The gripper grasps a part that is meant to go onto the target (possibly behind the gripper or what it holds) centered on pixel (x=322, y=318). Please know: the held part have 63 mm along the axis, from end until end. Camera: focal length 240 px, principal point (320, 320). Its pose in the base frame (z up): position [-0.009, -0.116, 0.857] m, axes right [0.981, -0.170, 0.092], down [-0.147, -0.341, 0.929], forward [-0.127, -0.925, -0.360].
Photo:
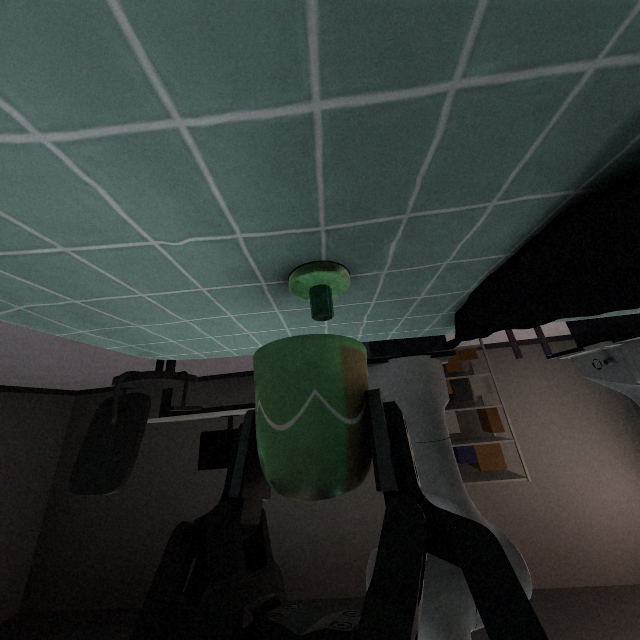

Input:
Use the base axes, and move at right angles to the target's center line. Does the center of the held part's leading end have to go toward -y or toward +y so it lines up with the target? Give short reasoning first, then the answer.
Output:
Move to the right ≈ 9.1 mm, along [0.99, -0.16, 0.00]
Move further from the camera ≈ 3.3 mm, along [-0.16, -0.99, 0.00]
y: 9.1 × -0.16 + 3.3 × -0.99 = -4.7 mm
Answer: -y
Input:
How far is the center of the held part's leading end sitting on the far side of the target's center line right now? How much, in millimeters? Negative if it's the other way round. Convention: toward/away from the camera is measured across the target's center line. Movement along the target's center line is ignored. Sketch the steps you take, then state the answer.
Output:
Leading end at (310, 355), target at (322, 318)
Gap along the axis ≈ 22.5 mm
Pushed straight on, it lands at (307, 317)
Its miss has a component of 2.1 px nearer to the camera
Scale that way ≈ 0.63 px/mm
Offset = 2.1 / 0.63 = 3.3 mm
Answer: -3.3
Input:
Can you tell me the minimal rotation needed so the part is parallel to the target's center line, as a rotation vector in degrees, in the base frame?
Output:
[6, -1, 0]
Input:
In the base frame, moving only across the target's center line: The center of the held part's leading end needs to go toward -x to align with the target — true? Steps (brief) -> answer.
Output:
Move to the right ≈ 9.1 mm, along [0.99, -0.16, 0.00]
Move further from the camera ≈ 3.3 mm, along [-0.16, -0.99, 0.00]
x: 9.1 × 0.99 + 3.3 × -0.16 = 8.5 mm
Answer: No
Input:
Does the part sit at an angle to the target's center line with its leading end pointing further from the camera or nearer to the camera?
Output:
Further
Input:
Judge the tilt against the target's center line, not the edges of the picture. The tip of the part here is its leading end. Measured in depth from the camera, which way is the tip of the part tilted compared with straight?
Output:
Away from the camera
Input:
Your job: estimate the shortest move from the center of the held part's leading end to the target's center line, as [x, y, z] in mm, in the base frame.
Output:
[8.5, -4.7, 0.0]
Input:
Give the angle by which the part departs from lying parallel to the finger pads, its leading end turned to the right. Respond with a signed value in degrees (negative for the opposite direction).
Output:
0
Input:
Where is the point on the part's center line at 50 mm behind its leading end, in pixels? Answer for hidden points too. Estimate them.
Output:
(318, 461)
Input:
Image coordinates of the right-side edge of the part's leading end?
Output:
(365, 350)
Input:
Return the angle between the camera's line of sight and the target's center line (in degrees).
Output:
69°
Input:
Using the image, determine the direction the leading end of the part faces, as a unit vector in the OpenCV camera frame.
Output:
[-0.09, -0.89, 0.45]
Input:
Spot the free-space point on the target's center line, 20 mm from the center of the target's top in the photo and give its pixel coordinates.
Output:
(326, 351)
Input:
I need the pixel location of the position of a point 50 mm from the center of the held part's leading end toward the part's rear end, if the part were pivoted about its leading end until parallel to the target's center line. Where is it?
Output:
(318, 460)
